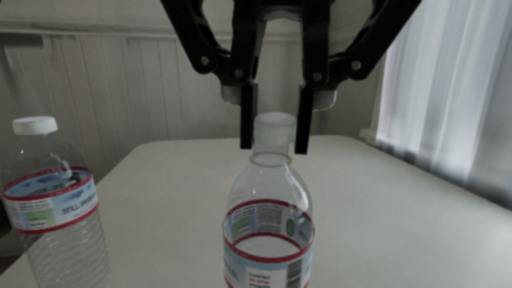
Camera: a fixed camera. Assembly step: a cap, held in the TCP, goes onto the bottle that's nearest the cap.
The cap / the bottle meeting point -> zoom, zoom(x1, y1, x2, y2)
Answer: zoom(220, 80, 320, 180)
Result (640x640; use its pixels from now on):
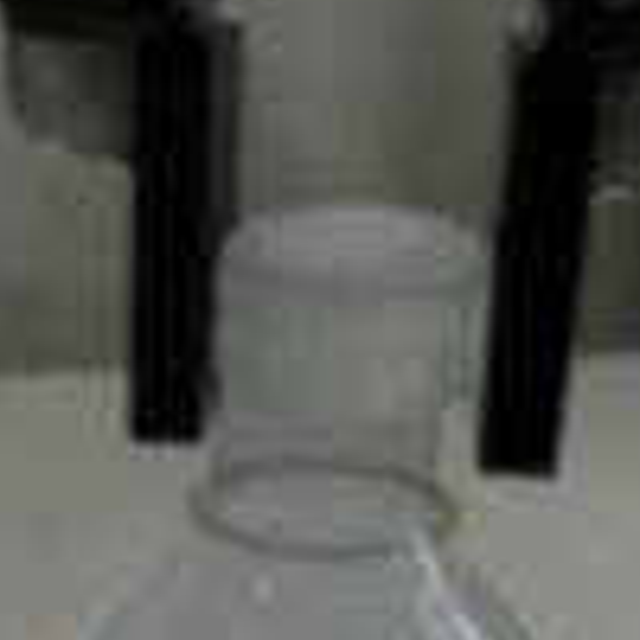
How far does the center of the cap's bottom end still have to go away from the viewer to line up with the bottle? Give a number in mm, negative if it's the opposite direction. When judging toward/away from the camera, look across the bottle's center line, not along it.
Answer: -3
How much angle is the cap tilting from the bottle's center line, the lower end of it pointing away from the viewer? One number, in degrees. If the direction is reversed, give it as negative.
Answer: 10
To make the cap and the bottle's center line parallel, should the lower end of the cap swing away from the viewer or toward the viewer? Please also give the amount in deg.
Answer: 10 deg toward
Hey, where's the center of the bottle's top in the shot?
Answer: x=327, y=406
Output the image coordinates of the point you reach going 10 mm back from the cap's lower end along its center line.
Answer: x=355, y=263
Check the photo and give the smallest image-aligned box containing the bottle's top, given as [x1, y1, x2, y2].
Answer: [215, 376, 441, 441]
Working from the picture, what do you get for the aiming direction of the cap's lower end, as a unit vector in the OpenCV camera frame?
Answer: [-0.01, 0.89, 0.46]
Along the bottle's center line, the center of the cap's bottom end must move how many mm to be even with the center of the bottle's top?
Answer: 4 mm
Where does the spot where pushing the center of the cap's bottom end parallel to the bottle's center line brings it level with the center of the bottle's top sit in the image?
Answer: x=349, y=399
